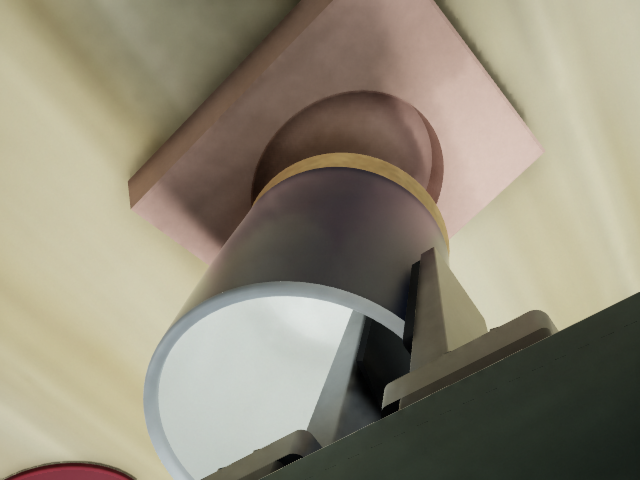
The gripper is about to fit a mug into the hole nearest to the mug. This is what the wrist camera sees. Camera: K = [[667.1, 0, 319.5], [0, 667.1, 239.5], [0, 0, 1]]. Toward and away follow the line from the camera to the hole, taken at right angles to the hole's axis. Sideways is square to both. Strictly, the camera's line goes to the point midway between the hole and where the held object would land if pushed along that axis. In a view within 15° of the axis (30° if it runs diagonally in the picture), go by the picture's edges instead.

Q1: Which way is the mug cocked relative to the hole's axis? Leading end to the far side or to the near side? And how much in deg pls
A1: 19 degrees to the far side

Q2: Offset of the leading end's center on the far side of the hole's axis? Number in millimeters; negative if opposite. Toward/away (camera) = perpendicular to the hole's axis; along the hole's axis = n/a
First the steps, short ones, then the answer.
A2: Leading end at (345, 251), hole at (350, 189)
Gap along the axis ≈ 16.9 mm
Pushed straight in, it lands at (331, 229)
Its miss has a component of 22.4 px to the far side
Scale that way ≈ 2.15 px/mm
Offset = 22.4 / 2.15 = 10.4 mm
Answer: 10.4

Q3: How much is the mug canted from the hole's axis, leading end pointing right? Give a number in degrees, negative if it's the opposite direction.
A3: 17

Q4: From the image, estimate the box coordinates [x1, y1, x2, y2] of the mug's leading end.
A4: [245, 151, 449, 338]

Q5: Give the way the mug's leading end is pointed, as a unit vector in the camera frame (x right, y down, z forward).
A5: [0.14, -0.40, 0.90]

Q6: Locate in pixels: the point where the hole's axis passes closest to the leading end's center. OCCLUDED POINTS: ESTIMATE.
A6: (365, 209)
